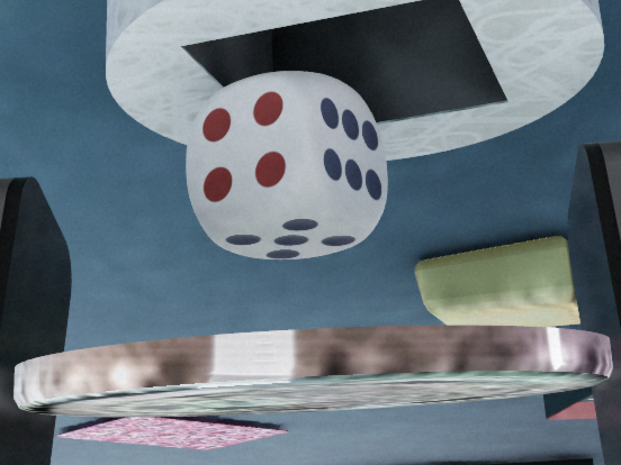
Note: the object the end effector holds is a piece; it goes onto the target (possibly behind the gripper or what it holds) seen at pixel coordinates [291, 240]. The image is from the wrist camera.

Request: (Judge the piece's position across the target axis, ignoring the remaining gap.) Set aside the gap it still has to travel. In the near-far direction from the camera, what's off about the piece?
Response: It's too near the camera.
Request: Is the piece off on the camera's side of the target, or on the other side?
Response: the camera's side
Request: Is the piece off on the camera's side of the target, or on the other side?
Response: the camera's side
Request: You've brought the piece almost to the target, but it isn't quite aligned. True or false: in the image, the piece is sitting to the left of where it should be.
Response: False
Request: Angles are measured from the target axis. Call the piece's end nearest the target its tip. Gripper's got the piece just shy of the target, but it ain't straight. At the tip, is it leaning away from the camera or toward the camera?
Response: Toward
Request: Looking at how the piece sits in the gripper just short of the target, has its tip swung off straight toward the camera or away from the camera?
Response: Its tip has swung 7° toward the camera.
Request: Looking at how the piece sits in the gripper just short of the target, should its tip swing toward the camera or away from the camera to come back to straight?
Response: Its tip should swing 7° away from the camera.
